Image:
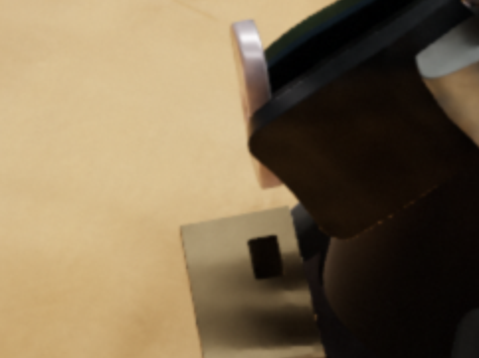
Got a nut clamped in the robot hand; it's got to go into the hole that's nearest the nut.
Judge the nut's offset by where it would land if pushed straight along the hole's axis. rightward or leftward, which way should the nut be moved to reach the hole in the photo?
leftward

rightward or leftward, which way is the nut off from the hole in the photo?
rightward
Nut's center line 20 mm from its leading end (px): [248, 53]

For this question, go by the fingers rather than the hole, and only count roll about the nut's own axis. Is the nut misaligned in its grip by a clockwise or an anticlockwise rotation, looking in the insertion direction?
Anticlockwise

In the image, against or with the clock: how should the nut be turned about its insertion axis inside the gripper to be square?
with the clock
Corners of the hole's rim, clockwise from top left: [246, 239], [276, 234], [286, 274], [255, 280]
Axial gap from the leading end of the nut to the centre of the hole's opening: 16.4 mm
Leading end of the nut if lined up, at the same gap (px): [249, 157]
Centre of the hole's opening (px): [266, 257]
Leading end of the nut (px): [269, 181]

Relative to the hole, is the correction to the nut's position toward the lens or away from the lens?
Away from the lens
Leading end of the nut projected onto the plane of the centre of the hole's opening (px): [286, 281]

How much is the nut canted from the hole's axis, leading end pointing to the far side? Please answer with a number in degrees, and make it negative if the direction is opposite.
0
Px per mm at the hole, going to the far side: 3.8
